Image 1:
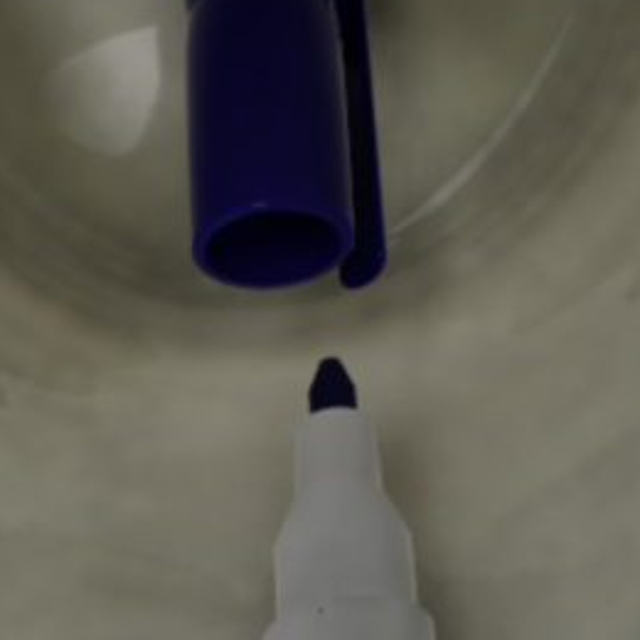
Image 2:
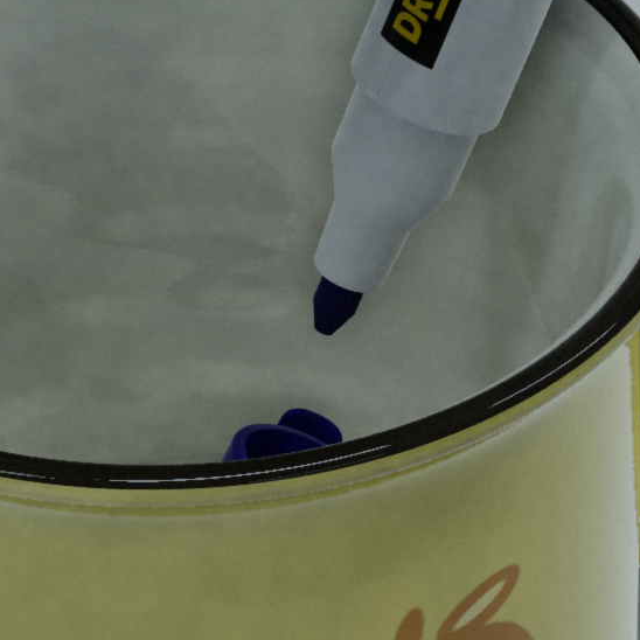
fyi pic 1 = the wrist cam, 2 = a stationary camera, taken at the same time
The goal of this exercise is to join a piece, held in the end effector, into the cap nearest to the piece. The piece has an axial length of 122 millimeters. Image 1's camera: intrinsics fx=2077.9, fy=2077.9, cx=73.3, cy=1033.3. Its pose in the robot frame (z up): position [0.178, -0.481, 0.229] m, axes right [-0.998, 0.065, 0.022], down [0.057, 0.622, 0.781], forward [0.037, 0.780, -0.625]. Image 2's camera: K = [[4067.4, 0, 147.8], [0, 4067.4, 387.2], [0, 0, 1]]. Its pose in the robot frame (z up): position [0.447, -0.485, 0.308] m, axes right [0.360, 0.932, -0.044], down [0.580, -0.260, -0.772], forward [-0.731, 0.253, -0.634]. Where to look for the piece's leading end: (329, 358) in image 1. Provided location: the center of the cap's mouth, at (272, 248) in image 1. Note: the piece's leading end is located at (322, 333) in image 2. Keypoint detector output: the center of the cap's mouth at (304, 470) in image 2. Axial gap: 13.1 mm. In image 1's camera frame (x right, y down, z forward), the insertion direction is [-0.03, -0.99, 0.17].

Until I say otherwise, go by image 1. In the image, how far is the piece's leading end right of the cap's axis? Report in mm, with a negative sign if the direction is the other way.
4.8
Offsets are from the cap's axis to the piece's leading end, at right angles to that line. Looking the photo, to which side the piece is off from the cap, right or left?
Right
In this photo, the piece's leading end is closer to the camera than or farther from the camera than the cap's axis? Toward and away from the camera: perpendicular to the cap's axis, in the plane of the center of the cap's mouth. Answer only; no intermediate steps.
closer
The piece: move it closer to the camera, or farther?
Farther
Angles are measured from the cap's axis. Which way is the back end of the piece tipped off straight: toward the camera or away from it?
The back end is tipped toward the camera.
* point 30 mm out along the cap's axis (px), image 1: (288, 544)
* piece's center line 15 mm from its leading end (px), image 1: (339, 501)
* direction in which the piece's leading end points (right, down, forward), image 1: [-0.02, -0.96, 0.28]
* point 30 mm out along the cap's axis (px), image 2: (441, 226)
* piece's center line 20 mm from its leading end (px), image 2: (393, 164)
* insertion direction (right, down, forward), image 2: [-0.42, 0.79, 0.44]
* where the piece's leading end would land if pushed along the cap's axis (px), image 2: (263, 438)
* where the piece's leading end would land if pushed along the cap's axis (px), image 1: (322, 229)
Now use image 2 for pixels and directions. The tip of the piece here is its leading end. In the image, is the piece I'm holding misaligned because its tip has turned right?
Yes
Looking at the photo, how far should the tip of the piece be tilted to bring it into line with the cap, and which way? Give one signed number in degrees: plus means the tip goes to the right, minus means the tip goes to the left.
-5°
